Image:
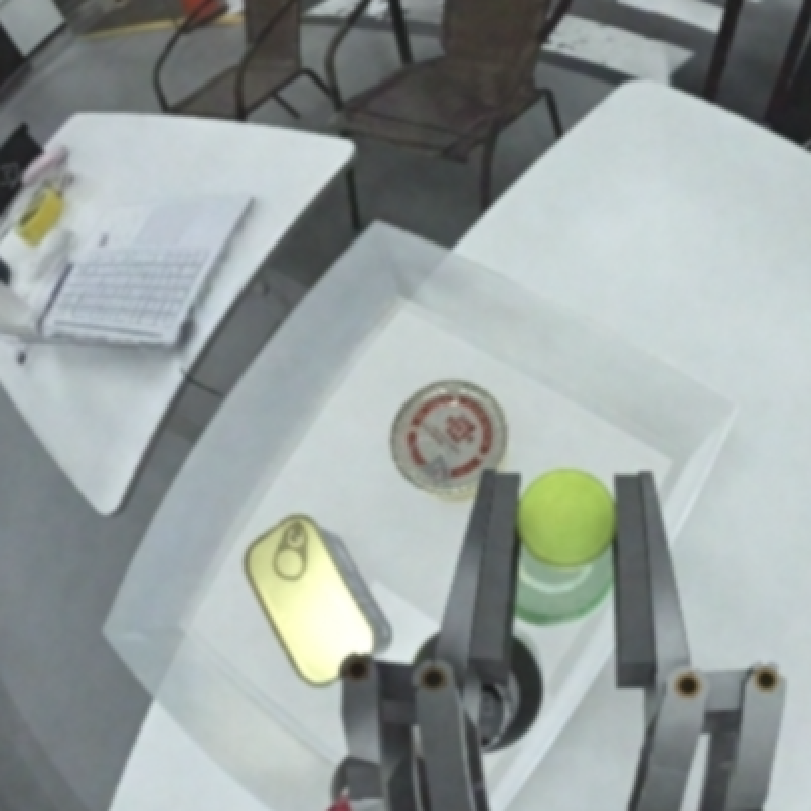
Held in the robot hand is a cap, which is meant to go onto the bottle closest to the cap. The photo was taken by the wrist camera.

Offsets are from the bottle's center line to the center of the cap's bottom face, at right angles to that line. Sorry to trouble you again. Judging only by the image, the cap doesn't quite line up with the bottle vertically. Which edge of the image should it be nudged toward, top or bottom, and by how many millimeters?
Bottom, 6 mm
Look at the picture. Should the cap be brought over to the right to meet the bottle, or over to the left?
left
